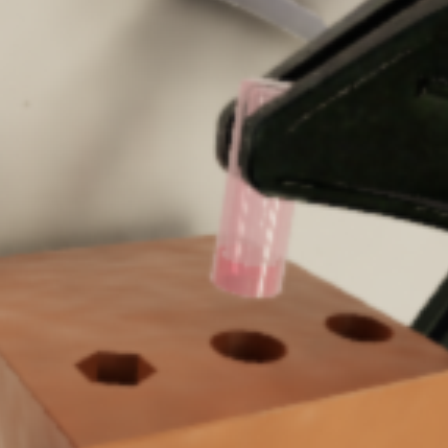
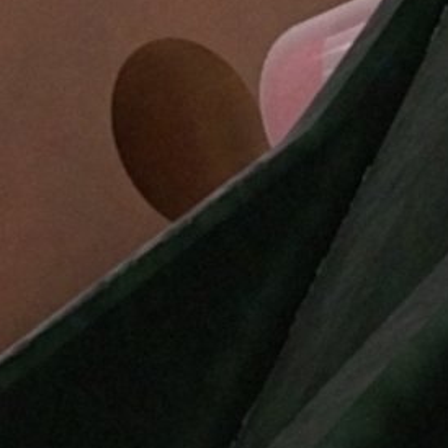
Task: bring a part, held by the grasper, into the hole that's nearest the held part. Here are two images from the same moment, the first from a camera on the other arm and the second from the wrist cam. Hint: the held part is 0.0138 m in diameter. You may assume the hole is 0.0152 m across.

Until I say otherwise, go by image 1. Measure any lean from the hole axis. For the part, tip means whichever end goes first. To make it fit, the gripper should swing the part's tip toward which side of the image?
Right
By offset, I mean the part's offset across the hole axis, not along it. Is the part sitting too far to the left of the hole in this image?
Yes
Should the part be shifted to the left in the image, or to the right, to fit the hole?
It should be shifted to the right.
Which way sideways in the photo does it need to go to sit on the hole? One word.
right
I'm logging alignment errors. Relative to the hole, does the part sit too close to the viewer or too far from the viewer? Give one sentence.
It sits too far from the viewer.
